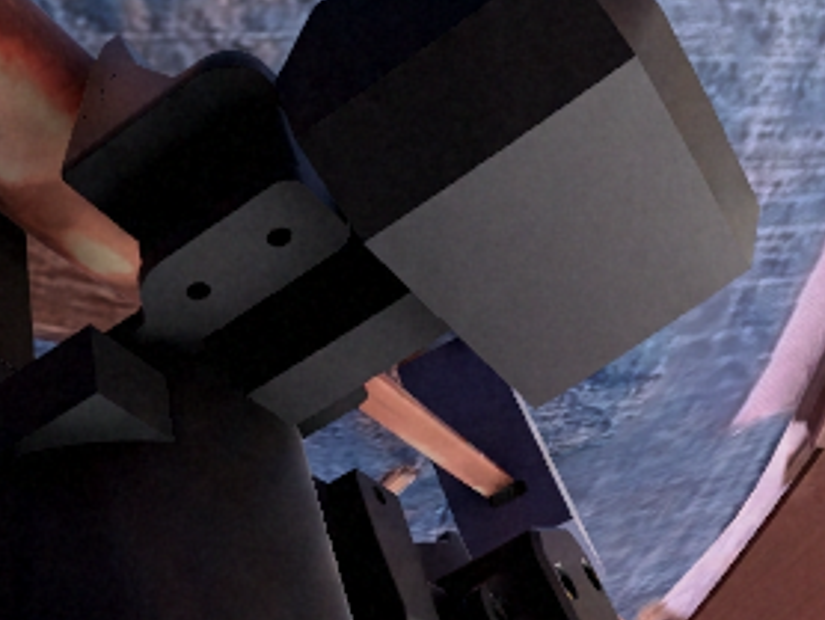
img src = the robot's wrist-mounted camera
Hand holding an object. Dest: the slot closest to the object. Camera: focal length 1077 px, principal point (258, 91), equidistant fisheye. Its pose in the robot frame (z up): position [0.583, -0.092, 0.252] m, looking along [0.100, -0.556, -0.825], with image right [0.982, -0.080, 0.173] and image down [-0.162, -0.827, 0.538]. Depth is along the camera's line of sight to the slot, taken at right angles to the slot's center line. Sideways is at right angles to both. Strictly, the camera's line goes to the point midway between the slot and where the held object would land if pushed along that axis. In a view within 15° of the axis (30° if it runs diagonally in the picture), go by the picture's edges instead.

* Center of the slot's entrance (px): (508, 493)
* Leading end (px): (500, 488)
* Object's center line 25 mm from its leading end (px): (467, 462)
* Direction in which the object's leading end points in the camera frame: [0.57, 0.59, 0.58]
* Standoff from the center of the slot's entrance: 1.9 mm
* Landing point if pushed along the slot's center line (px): (502, 491)
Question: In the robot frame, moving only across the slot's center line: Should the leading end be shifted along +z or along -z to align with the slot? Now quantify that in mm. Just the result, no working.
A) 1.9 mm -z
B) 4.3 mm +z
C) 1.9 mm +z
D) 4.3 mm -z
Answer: C
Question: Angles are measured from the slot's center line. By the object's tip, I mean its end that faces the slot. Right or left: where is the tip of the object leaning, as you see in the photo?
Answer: right
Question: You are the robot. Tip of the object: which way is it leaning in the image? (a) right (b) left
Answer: a
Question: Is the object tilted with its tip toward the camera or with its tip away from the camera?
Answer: It's tilted 2° with its tip away from the camera.
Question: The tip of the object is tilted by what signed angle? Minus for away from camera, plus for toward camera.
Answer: -2°
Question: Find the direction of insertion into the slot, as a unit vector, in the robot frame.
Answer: [0.38, -0.92, 0.00]
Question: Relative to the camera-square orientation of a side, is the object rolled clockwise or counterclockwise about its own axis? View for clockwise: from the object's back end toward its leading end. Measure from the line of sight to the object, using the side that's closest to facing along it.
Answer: Clockwise
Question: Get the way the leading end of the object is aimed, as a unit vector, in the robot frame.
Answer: [0.52, -0.85, -0.06]
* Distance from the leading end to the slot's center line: 2.3 mm
